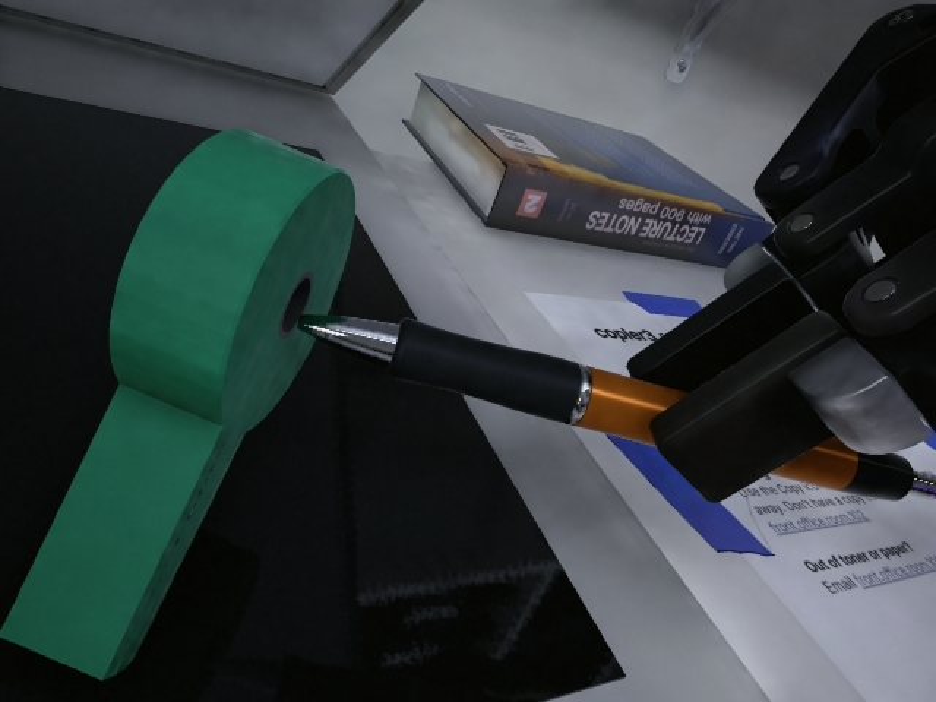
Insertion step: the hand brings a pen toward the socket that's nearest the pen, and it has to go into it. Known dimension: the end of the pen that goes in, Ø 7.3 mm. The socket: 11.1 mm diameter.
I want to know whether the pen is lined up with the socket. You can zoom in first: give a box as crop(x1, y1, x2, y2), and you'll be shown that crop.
crop(220, 190, 470, 440)
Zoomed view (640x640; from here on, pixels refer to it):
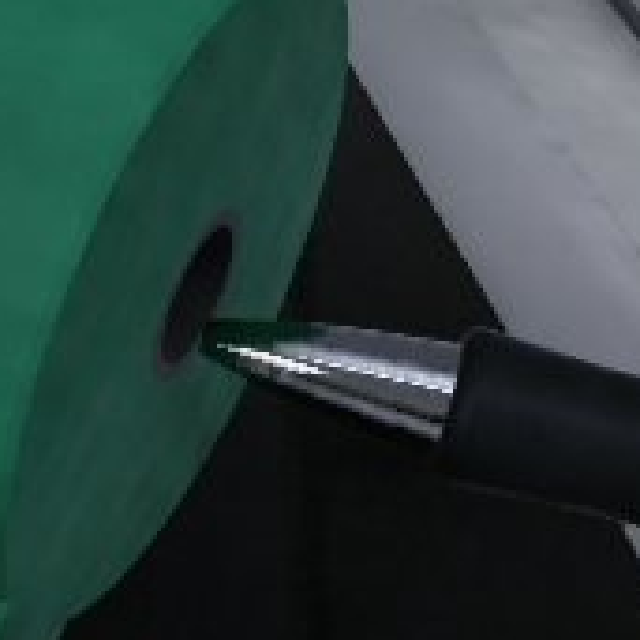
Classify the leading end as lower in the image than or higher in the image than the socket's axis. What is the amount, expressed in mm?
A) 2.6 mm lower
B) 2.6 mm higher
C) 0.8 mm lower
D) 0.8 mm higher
A
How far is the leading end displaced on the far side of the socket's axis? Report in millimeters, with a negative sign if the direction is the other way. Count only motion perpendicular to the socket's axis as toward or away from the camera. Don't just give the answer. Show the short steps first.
Leading end at (203, 336), socket at (198, 295)
Gap along the axis ≈ 2.4 mm
Pushed straight in, it lands at (172, 323)
Its miss has a component of 12.5 px closer to the camera
Scale that way ≈ 3.86 px/mm
Offset = 12.5 / 3.86 = 3.2 mm
Answer: -3.2
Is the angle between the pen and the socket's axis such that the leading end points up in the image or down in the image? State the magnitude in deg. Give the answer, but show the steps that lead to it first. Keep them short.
Leading end at (203, 336)
20 mm back along its center line: (474, 407)
If it were straight, that would be at (461, 444)
The difference has a component of 39.5 px up in the image
At about 13.85 px/mm, that's 39.5 / 13.85 = 2.9 mm
Its tail end leans asin(2.9 / 20) = 8° that way, so its leading end points down in the image
Answer: Down, 8°
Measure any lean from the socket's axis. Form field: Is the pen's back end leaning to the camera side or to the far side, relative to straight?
The back end leans 10° to the far side.
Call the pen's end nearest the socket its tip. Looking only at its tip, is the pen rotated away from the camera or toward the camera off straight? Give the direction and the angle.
Toward the camera, 10°
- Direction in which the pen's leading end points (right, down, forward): [-0.95, -0.25, -0.18]
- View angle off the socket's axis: 75°
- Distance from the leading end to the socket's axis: 4.1 mm
